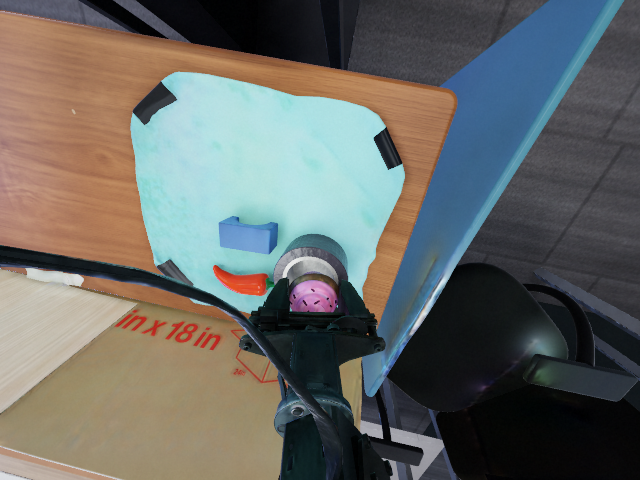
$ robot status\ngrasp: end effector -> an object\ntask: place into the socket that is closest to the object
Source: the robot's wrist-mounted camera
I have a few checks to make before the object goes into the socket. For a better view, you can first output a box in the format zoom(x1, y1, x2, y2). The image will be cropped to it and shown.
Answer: zoom(270, 230, 380, 340)
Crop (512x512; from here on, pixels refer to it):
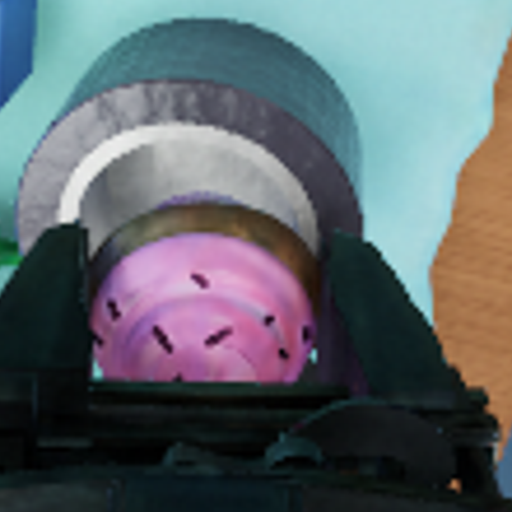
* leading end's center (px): (200, 246)
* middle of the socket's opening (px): (186, 241)
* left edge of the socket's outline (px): (76, 210)
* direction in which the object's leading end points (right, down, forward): [-0.04, -0.37, 0.93]
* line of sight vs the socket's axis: 35°
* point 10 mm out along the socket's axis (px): (179, 266)
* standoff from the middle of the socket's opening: 2.6 mm
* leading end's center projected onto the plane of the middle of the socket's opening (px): (202, 239)
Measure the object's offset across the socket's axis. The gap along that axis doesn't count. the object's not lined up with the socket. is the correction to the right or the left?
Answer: to the left
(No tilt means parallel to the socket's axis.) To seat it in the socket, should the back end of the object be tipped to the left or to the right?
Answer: left
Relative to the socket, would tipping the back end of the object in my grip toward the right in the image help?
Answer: No
